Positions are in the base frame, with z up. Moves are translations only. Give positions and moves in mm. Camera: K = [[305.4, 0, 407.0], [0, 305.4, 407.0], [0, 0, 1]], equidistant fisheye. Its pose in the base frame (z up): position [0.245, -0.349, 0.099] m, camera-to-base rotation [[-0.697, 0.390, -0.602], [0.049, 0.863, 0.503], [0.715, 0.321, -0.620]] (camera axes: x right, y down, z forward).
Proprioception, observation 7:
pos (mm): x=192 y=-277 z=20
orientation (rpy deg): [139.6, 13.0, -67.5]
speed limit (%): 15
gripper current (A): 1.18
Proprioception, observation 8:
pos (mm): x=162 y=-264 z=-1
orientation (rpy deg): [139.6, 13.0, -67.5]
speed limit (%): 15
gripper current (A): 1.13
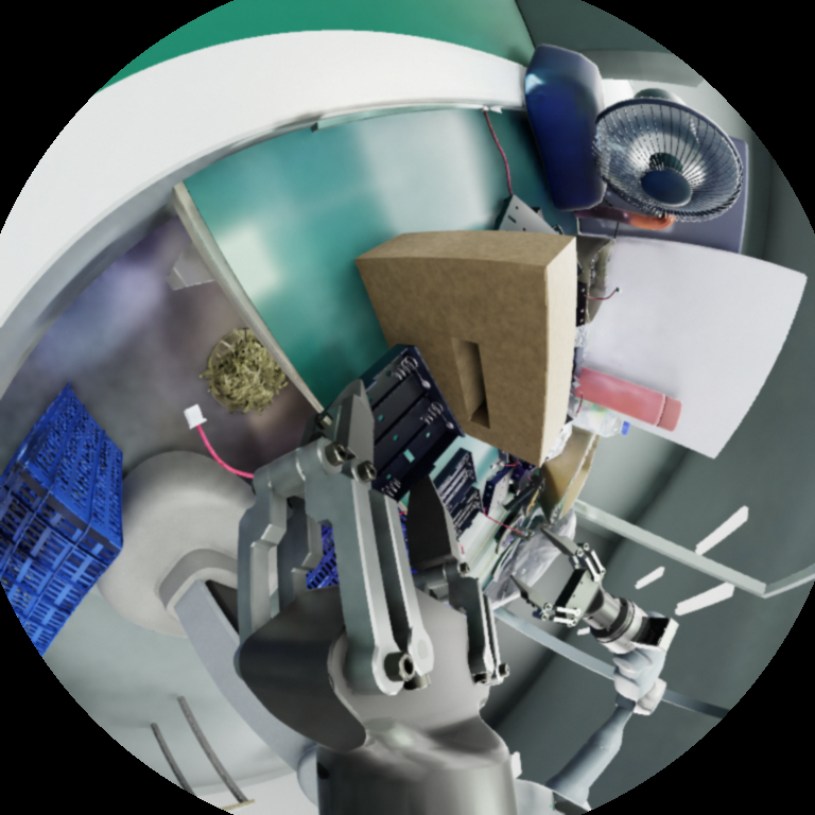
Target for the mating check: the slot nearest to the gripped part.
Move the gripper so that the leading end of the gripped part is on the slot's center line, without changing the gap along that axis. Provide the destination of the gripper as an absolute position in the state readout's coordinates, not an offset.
x=159 y=-255 z=9

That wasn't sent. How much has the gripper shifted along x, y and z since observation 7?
x=-30 y=13 z=-21

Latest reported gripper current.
1.13 A

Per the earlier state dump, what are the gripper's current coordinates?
x=162 y=-264 z=-1

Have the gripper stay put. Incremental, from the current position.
x=0 y=0 z=0
